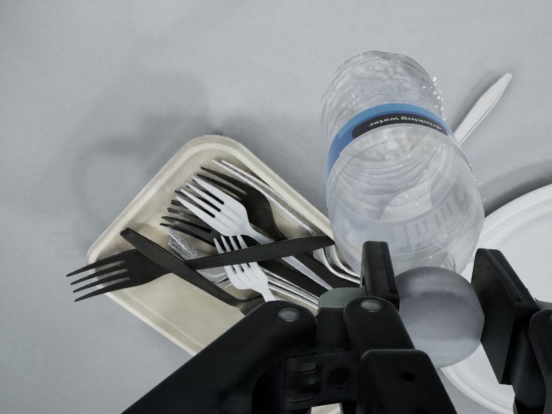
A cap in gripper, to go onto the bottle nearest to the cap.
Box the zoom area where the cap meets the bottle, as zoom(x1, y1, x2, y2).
zoom(340, 210, 520, 390)
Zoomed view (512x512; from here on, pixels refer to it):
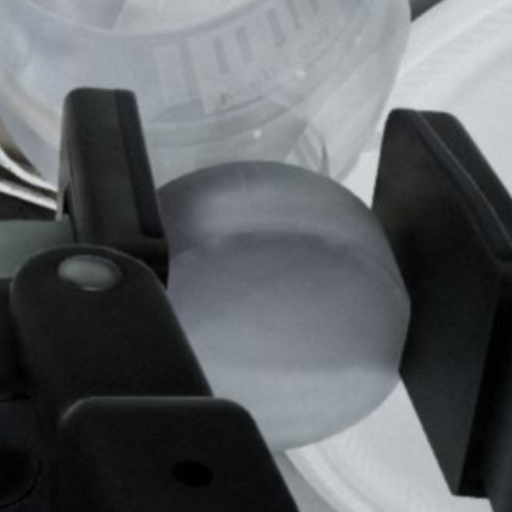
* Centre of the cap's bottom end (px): (243, 270)
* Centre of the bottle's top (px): (232, 226)
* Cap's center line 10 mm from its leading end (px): (259, 335)
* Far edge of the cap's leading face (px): (268, 372)
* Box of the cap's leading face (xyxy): [101, 155, 389, 375]
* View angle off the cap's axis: 40 degrees
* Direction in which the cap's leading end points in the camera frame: [0.08, -0.49, 0.87]
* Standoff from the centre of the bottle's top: 14 mm
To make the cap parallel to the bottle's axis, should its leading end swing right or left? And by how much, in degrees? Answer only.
0 degrees
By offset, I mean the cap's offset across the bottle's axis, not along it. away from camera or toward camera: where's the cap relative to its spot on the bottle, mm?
toward camera, 5 mm
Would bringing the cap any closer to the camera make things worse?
Yes
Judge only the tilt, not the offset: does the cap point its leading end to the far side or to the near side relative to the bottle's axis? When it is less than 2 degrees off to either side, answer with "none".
none
